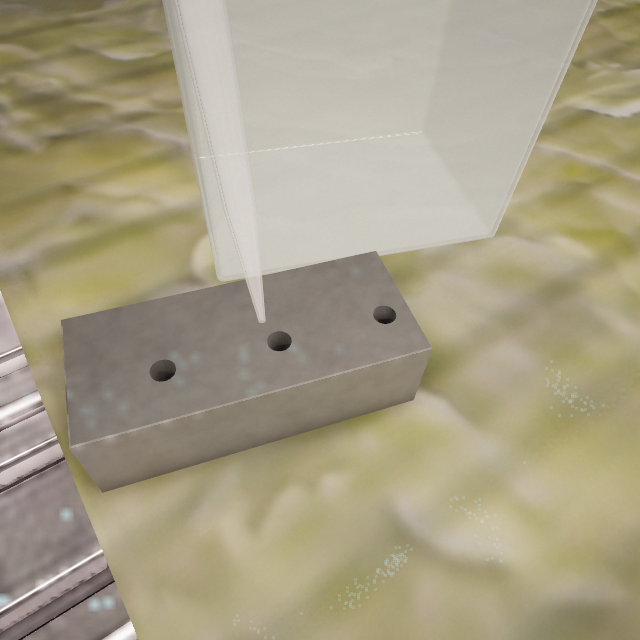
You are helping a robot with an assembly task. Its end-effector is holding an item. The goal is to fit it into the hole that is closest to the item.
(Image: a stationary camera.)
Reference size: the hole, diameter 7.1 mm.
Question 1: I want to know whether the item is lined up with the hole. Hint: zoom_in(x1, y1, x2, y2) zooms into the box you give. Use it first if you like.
zoom_in(150, 220, 300, 370)
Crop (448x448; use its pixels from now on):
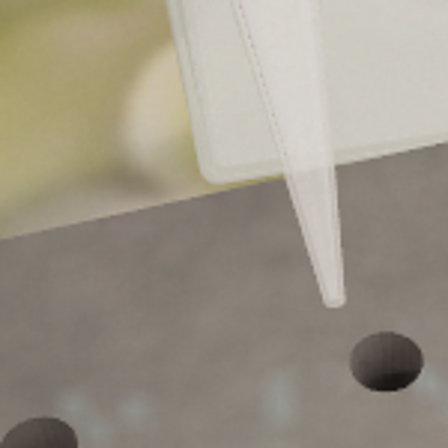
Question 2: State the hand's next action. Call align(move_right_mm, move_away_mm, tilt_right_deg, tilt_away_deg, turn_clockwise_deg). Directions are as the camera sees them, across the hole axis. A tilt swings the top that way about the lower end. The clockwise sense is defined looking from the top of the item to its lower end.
align(4.7, -7.3, 6, -16, 0)
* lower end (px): x=334, y=301
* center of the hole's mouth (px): x=386, y=361
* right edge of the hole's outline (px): x=423, y=359
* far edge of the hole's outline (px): x=384, y=332
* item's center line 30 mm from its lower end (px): x=281, y=27
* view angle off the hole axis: 36°
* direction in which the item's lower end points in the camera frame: [0.09, 0.80, 0.59]
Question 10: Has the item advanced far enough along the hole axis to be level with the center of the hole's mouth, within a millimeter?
yes
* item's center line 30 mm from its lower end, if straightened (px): x=320, y=81
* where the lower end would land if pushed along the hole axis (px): x=335, y=304
